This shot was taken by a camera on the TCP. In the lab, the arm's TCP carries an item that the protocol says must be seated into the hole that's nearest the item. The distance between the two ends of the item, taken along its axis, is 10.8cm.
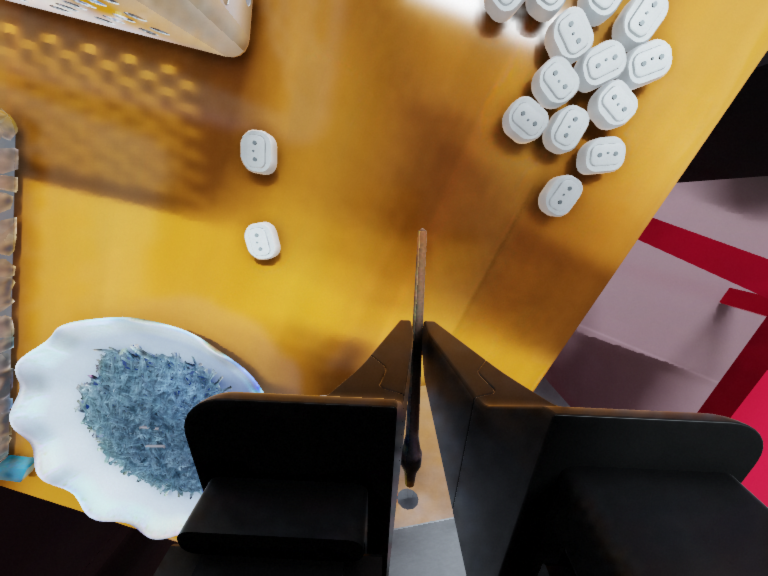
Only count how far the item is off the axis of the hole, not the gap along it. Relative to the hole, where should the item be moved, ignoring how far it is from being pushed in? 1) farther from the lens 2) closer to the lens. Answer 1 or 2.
1
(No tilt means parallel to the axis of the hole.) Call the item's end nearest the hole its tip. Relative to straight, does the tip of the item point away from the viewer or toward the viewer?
toward
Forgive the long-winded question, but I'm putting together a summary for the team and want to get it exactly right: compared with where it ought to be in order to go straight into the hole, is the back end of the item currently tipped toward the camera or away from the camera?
Away
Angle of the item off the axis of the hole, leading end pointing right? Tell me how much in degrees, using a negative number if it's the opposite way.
1
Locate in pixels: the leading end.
(409, 483)
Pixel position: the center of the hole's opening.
(407, 498)
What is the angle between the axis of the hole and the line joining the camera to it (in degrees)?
38
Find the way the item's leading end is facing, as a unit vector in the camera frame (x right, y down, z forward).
[-0.03, 0.98, 0.20]
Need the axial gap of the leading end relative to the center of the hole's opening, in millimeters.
12
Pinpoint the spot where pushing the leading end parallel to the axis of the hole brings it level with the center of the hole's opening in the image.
(408, 503)
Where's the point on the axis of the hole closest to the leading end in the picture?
(409, 478)
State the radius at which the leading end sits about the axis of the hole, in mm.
2
